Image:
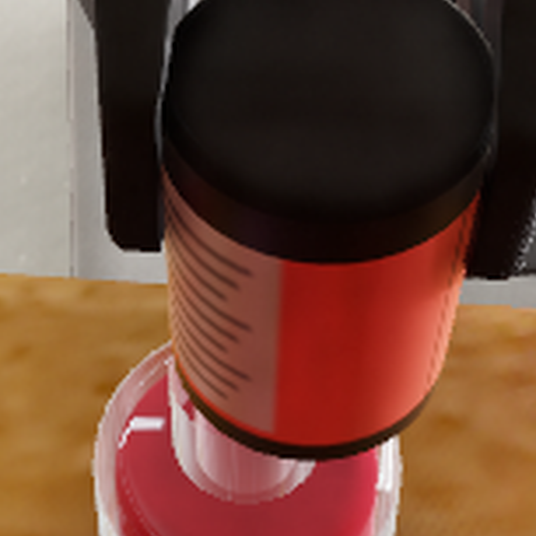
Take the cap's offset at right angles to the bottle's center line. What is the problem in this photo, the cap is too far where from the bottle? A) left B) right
B
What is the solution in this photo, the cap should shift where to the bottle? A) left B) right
A
